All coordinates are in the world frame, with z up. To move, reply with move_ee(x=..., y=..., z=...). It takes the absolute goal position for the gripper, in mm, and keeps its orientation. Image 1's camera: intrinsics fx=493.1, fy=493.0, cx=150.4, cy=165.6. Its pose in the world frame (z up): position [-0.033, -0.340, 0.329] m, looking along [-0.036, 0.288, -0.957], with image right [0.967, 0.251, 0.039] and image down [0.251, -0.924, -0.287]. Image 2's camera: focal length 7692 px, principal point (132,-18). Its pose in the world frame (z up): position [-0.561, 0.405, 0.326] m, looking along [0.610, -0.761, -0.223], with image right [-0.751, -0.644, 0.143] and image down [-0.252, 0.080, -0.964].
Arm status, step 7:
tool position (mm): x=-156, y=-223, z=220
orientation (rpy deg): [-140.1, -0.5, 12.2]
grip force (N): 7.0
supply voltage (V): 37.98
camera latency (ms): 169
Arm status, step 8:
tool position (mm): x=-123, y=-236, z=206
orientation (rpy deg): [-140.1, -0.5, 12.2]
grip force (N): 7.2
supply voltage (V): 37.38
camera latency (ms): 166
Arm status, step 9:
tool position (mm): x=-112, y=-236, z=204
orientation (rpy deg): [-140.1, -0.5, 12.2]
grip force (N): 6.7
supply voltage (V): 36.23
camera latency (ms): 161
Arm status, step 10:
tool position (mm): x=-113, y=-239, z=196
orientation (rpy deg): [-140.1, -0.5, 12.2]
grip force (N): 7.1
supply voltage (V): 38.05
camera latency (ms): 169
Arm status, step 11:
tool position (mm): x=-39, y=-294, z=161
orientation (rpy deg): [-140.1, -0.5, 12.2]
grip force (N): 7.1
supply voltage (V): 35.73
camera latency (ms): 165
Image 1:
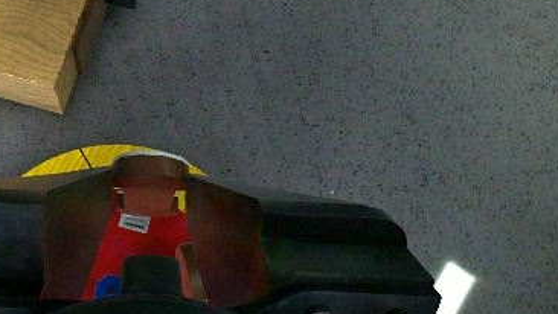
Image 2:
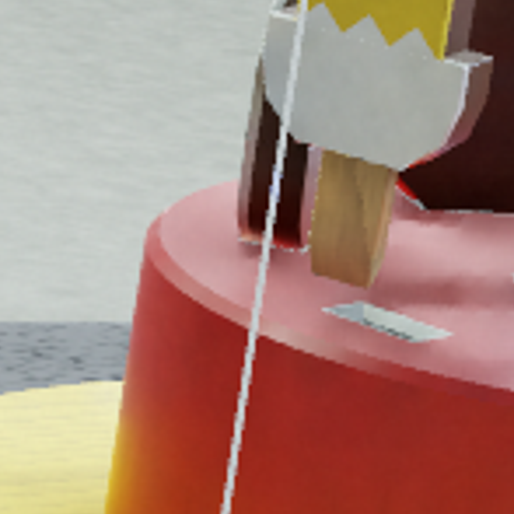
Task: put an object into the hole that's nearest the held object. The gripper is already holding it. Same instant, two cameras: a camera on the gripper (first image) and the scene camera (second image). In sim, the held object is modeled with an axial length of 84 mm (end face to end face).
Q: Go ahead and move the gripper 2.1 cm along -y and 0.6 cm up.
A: move_ee(x=-39, y=-315, z=167)

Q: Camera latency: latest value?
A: 165 ms

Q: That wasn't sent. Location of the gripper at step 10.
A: x=-113, y=-239, z=196

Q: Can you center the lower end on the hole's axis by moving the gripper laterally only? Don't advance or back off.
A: move_ee(x=-44, y=-298, z=161)
